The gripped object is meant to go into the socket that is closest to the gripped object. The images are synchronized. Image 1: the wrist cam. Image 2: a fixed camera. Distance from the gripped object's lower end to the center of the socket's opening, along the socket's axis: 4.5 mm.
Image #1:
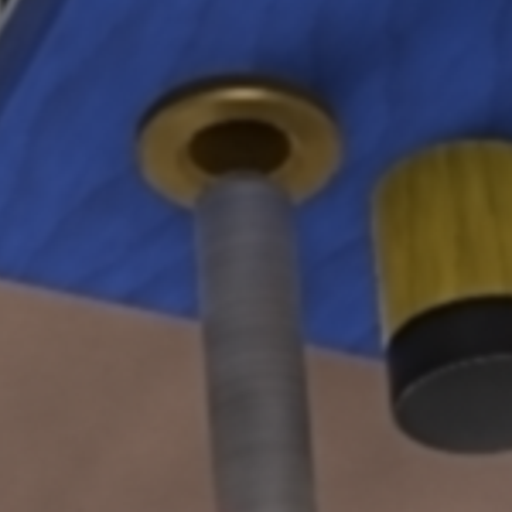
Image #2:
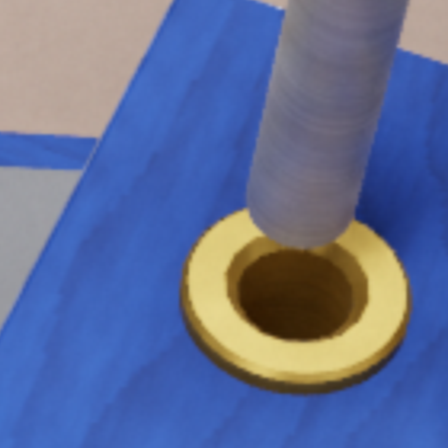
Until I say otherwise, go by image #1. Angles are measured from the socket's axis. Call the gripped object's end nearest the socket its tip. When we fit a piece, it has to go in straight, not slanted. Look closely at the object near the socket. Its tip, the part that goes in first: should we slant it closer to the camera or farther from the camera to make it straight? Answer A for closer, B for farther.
B

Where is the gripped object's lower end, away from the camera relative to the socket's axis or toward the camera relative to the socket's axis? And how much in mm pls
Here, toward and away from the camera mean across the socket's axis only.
Toward, 3.1 mm

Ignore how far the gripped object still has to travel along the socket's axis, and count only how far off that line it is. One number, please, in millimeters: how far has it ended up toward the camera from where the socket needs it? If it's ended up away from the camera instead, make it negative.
+3.1 mm

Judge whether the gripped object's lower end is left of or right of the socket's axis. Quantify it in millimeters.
Left, 0.1 mm
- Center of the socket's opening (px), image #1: [240, 159]
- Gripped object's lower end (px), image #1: [241, 183]
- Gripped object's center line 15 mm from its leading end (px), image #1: [254, 358]
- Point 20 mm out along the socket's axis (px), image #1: [256, 372]
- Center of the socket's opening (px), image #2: [297, 286]
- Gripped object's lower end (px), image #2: [297, 214]
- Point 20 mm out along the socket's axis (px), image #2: [329, 105]
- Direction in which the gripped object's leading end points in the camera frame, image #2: [-0.09, 0.51, 0.86]
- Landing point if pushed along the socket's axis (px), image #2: [290, 253]
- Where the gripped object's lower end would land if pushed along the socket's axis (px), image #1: [237, 136]
